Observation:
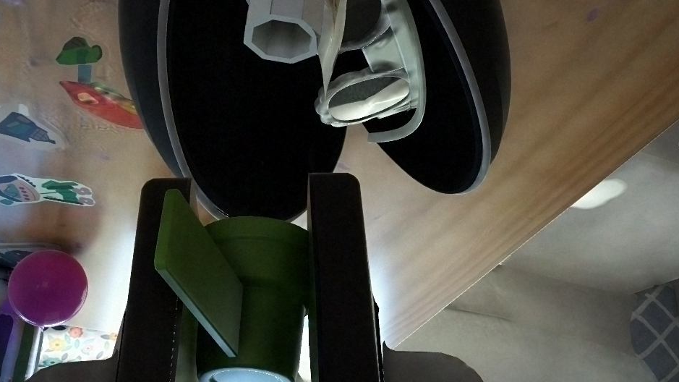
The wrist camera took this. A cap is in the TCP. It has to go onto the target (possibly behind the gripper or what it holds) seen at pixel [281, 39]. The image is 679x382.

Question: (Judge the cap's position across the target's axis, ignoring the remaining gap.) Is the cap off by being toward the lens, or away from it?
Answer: Away from the lens, 3.4 mm.
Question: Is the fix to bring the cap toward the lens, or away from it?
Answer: Toward the lens, 3.4 mm.
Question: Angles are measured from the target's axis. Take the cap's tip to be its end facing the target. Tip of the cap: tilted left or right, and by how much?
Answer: Left by 1.5°
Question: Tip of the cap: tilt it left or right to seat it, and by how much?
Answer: Right by 1.5°
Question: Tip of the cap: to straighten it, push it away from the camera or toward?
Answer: Toward
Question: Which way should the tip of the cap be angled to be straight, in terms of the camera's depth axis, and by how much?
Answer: Toward the camera, 4.0°
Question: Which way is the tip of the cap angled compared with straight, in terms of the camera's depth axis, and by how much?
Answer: Away from the camera, 4.0°
